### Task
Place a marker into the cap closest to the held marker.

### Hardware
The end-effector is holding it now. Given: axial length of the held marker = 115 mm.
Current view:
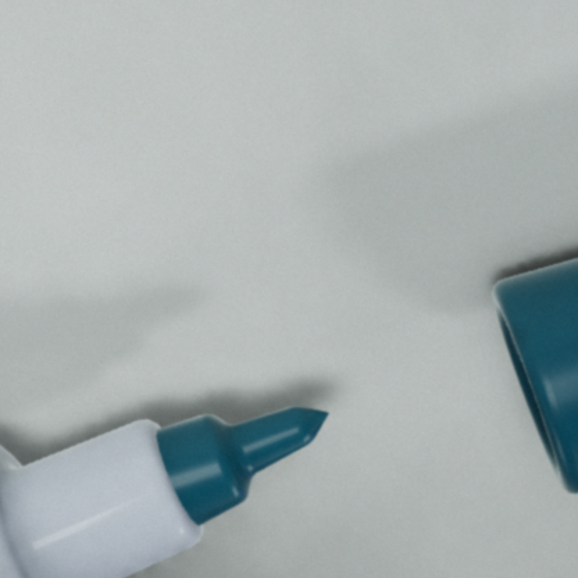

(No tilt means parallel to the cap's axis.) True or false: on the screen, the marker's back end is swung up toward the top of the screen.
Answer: False

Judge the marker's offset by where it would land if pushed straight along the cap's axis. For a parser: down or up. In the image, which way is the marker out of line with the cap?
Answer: up

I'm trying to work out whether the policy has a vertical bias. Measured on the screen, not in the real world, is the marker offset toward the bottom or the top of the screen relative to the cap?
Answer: Top

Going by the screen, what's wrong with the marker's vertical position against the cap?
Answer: It's high
